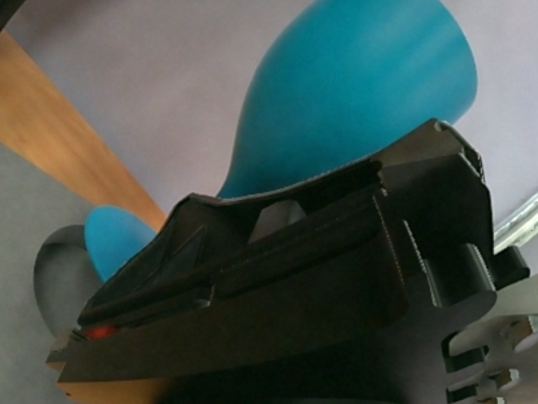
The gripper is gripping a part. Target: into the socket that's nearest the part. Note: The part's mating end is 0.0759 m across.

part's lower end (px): (145, 268)
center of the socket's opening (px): (102, 292)
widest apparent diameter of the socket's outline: 152 px
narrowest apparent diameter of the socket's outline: 111 px
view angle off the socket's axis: 44°
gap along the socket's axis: 27.0 mm
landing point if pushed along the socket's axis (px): (110, 287)
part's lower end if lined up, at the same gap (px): (137, 273)
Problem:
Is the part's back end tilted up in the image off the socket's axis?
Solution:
yes
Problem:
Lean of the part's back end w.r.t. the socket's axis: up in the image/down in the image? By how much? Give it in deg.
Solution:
8° up
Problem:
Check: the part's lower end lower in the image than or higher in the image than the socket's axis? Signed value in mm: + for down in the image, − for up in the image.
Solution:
-0.4
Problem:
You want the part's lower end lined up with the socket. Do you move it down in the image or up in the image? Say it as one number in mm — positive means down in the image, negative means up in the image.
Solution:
+0.4
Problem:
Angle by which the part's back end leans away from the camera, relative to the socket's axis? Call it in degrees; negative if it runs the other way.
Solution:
+9
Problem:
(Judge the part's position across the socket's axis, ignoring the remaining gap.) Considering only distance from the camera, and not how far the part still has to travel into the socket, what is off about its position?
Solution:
It is too far from the camera
